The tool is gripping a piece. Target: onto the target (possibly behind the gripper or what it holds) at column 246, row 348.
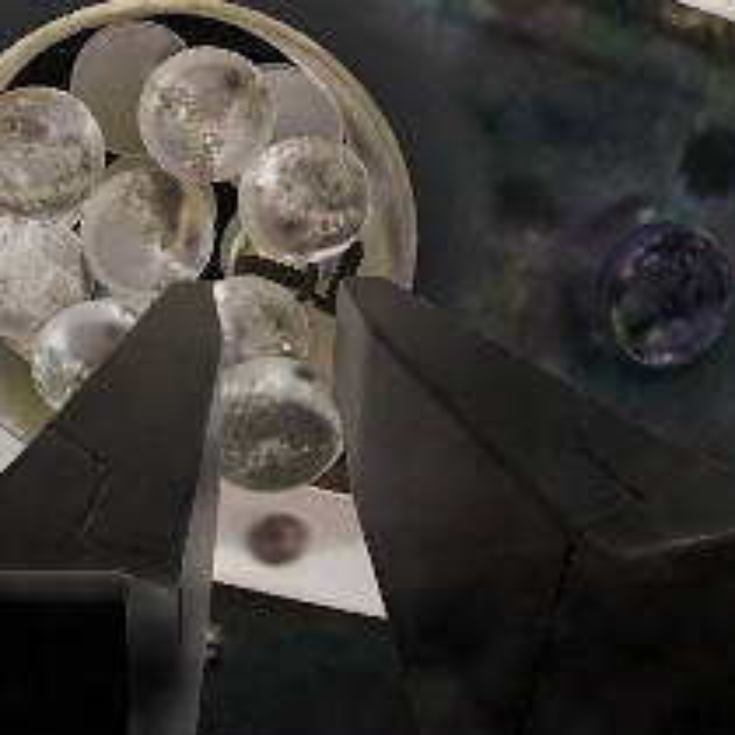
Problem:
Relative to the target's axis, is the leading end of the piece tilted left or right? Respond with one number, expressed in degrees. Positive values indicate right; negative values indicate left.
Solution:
4

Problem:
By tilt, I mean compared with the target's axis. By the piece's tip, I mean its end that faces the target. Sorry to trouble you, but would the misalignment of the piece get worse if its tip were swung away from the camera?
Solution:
No

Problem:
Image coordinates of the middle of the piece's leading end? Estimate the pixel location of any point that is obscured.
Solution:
(269,421)

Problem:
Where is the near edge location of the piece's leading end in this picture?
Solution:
(251,357)

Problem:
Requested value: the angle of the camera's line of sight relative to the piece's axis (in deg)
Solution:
34 deg

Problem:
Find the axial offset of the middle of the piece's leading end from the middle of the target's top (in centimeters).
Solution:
2.18 cm

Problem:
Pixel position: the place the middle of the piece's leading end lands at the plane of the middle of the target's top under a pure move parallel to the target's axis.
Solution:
(249,349)
